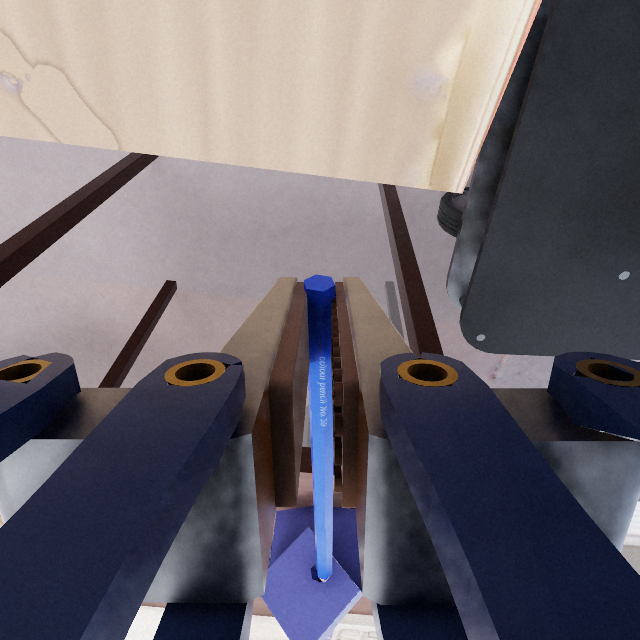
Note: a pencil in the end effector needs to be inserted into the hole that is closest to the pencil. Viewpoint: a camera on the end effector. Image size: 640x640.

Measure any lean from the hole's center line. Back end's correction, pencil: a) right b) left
b
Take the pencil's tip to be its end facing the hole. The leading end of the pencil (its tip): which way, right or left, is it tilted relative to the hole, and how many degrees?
Left, 8°
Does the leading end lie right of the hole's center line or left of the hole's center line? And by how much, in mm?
right, 2.9 mm
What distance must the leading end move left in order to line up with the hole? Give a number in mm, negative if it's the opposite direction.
2.9
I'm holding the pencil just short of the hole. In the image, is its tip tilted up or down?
Down
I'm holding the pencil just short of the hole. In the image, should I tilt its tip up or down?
Up
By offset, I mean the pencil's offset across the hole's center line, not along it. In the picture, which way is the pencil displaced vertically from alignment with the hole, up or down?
Down
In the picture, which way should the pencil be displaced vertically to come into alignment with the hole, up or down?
Up
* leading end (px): [324, 581]
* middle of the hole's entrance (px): [318, 572]
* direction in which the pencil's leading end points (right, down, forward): [0.01, 0.80, 0.60]
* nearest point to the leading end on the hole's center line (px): [318, 571]
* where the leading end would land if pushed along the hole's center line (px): [324, 582]
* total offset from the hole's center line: 5.0 mm
